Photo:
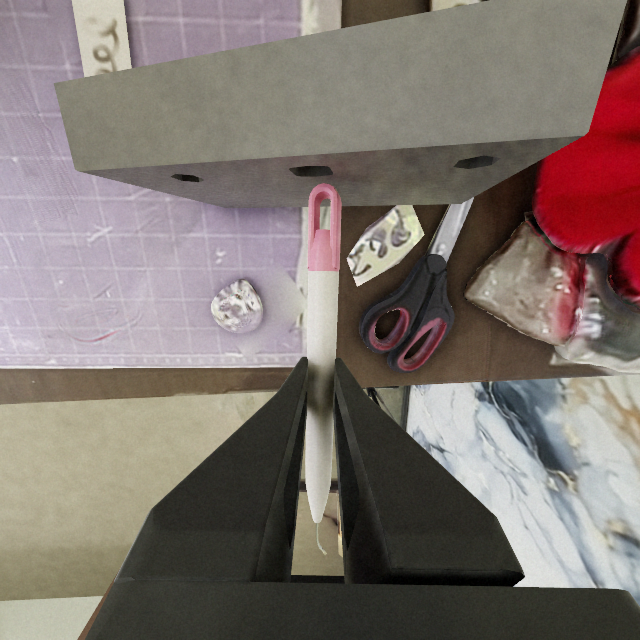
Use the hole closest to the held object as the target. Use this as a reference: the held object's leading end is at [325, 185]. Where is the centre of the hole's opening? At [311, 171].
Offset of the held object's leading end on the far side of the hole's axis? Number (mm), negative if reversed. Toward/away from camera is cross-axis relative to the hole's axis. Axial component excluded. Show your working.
Leading end at [325, 185], hole at [311, 171]
Gap along the axis ≈ 3.2 mm
Pushed straight in, it lands at [325, 176]
Its miss has a component of 4.6 px to the far side
Scale that way ≈ 0.76 px/mm
Offset = 4.6 / 0.76 = 6.1 mm
=> 6.1
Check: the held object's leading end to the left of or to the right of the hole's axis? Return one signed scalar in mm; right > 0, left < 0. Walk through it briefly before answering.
Leading end at [325, 185], hole at [311, 171]
Gap along the axis ≈ 3.2 mm
Pushed straight in, it lands at [325, 176]
Its miss has a component of 14.3 px right
Scale that way ≈ 2.65 px/mm
Offset = 14.3 / 2.65 = 5.4 mm
=> 5.4
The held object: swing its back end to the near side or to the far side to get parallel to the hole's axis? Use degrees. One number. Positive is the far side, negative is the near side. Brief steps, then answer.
If it were straight, the held object would be seen about 78° from end-on
It's seen about 71° from end-on
Its back end leans 78 - 71 = 7° to the near side, so its leading end points to the far side
=> 7
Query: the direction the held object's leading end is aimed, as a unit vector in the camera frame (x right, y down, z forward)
[0.02, -0.98, -0.17]
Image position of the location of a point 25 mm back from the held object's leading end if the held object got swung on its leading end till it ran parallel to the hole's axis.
[324, 251]
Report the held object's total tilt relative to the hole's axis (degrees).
7
